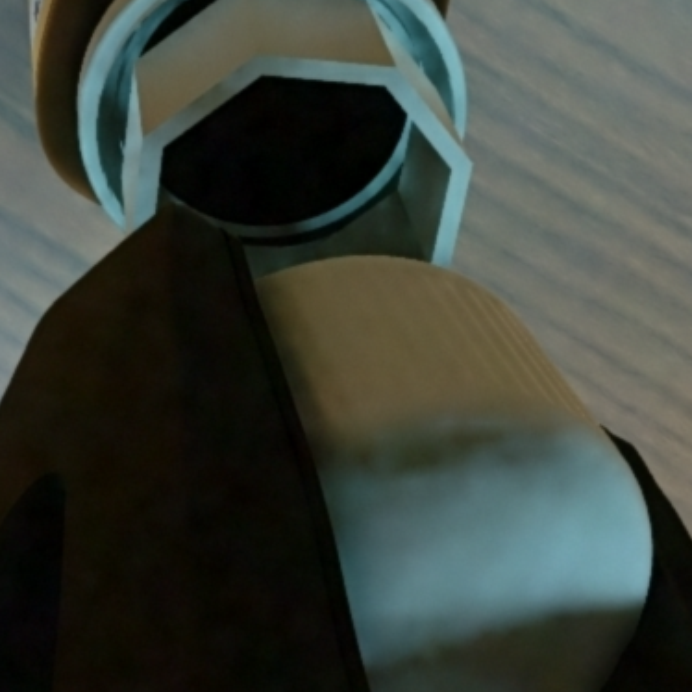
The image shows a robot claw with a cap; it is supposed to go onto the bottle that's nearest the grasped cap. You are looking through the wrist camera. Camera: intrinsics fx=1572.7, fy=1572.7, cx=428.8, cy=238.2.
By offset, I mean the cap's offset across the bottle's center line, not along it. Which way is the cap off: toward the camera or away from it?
Away from the camera, 7.3 mm.
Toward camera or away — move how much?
7.3 mm toward the camera.
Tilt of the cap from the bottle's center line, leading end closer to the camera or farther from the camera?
Farther
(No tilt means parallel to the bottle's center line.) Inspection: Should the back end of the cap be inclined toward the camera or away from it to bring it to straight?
The back end should be inclined 1.6° away from the camera.
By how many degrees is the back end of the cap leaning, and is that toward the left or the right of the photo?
8.8°, toward the right.
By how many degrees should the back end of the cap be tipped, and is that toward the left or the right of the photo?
8.8°, toward the left.
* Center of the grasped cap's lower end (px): [330, 470]
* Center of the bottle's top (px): [302, 211]
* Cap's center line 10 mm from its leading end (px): [382, 569]
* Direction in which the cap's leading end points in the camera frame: [-0.34, -0.44, 0.83]
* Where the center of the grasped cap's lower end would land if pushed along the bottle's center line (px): [291, 306]
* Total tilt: 9.0°
